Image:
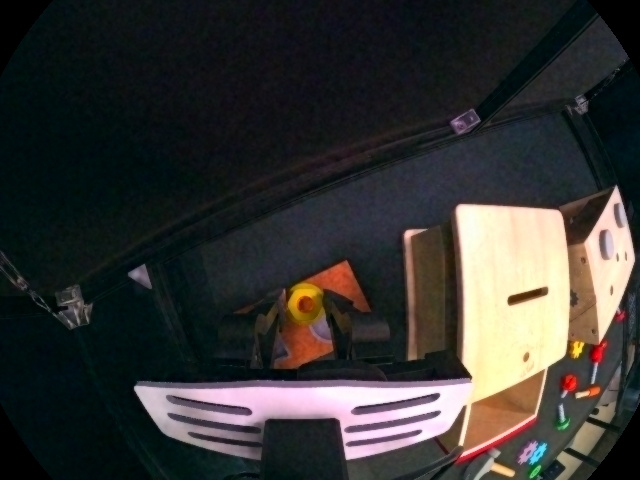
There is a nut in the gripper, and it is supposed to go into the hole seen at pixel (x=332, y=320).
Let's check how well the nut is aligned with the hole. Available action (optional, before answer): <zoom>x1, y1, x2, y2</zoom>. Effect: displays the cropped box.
<zoom>220, 200, 400, 380</zoom>
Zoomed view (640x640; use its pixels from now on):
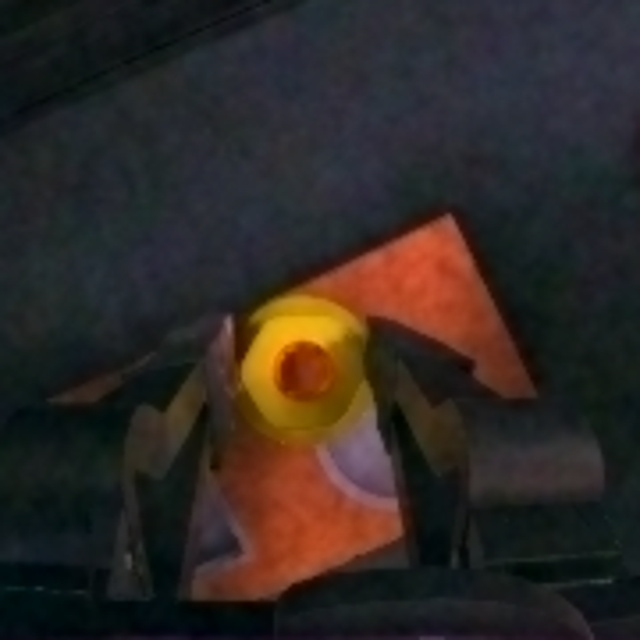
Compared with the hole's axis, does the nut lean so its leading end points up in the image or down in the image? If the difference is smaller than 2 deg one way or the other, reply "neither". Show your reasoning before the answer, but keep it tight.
Leading end at (302, 370)
10 mm back along its center line: (302, 371)
If it were straight, that would be at (302, 375)
The difference has a component of 4.4 px up in the image
At about 4.48 px/mm, that's 4.4 / 4.48 = 1.0 mm
Its tail end leans asin(1.0 / 10) = 6° that way, so its leading end points down in the image
Final answer: Down
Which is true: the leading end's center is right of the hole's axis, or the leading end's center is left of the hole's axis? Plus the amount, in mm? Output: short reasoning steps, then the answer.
Leading end at (302, 370), hole at (399, 428)
Gap along the axis ≈ 24.9 mm
Pushed straight in, it lands at (302, 360)
Its miss has a component of 97.3 px left
Scale that way ≈ 3.85 px/mm
Offset = 97.3 / 3.85 = 25.3 mm
Final answer: Left, 25.3 mm
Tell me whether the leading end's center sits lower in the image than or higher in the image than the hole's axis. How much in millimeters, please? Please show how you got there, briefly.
Leading end at (302, 370), hole at (399, 428)
Gap along the axis ≈ 24.9 mm
Pushed straight in, it lands at (302, 360)
Its miss has a component of 69.0 px up in the image
Scale that way ≈ 3.77 px/mm
Offset = 69.0 / 3.77 = 18.3 mm
Final answer: Higher, 18.3 mm
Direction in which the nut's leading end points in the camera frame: [-0.06, 0.25, 0.97]
